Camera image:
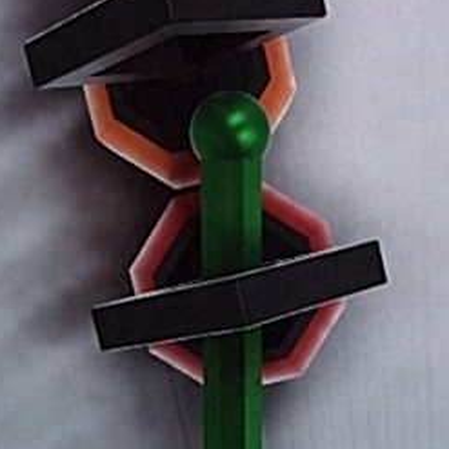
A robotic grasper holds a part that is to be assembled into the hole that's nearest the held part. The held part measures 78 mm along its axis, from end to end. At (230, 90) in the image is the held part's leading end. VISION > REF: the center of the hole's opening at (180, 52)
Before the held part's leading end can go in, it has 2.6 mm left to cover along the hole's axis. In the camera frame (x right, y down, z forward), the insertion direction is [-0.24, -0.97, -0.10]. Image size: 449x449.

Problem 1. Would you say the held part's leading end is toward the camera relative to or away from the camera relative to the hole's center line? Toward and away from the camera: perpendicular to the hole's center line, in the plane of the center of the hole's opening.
Away
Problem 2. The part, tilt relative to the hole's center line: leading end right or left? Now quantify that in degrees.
Right, 13.2°
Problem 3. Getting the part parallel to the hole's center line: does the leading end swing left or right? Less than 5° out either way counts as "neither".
Left
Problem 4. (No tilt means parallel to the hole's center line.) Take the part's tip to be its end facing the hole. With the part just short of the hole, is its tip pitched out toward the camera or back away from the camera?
Out toward the camera
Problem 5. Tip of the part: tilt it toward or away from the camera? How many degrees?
Away, 5.0°
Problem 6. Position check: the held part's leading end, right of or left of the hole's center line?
Right
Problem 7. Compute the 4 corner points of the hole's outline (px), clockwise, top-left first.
(88, 75), (175, 34), (272, 29), (184, 68)
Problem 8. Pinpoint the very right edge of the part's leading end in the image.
(267, 90)
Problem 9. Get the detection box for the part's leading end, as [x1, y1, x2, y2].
[193, 88, 267, 92]
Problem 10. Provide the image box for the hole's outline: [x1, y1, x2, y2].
[88, 29, 272, 75]
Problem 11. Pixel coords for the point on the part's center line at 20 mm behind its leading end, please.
(232, 388)
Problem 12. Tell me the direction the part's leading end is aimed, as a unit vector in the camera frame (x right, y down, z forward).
[-0.01, -0.98, -0.19]
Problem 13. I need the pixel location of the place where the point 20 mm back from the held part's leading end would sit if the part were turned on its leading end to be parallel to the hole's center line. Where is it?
(299, 384)
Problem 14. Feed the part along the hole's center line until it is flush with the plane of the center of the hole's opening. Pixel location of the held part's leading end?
(220, 50)
